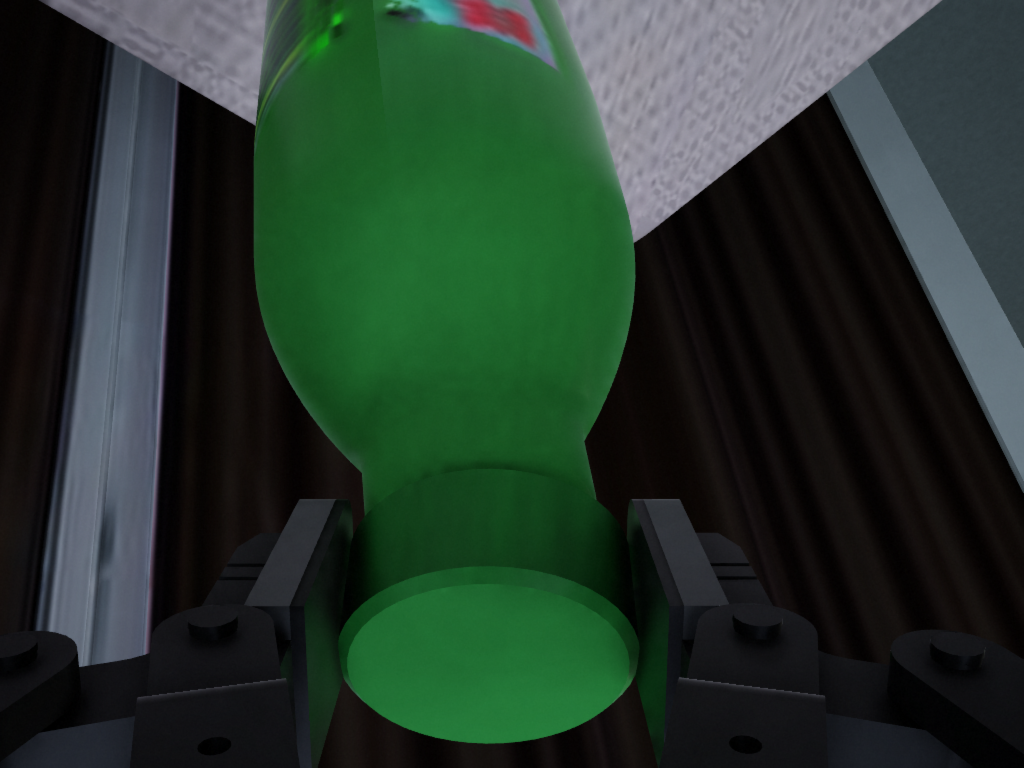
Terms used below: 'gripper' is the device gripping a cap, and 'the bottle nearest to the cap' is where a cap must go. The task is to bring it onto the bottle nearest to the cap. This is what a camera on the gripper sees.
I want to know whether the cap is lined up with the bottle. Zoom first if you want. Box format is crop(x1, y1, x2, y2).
crop(230, 338, 660, 768)
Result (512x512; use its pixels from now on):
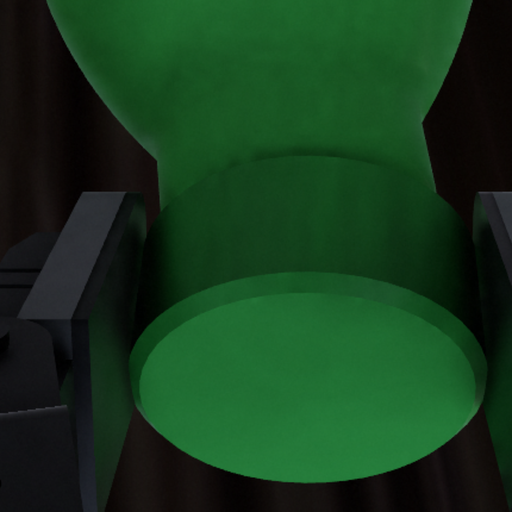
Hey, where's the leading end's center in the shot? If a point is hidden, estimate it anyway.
(309, 269)
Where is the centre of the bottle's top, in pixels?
(302, 232)
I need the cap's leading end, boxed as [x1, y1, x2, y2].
[142, 155, 475, 366]
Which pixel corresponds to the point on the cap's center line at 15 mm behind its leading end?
(308, 376)
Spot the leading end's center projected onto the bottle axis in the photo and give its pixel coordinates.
(308, 268)
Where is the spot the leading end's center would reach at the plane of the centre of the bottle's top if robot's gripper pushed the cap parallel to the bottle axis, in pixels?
(304, 233)
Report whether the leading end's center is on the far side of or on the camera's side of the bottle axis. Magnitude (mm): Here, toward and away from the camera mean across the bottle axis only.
far side, 0.3 mm
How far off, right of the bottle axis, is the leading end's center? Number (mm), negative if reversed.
0.2
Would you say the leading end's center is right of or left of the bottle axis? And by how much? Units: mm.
right, 0.2 mm
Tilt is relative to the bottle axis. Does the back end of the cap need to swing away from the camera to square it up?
Yes
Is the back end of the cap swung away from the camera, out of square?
No
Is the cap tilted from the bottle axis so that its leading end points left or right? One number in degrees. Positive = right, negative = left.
7
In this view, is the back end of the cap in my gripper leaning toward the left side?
Yes
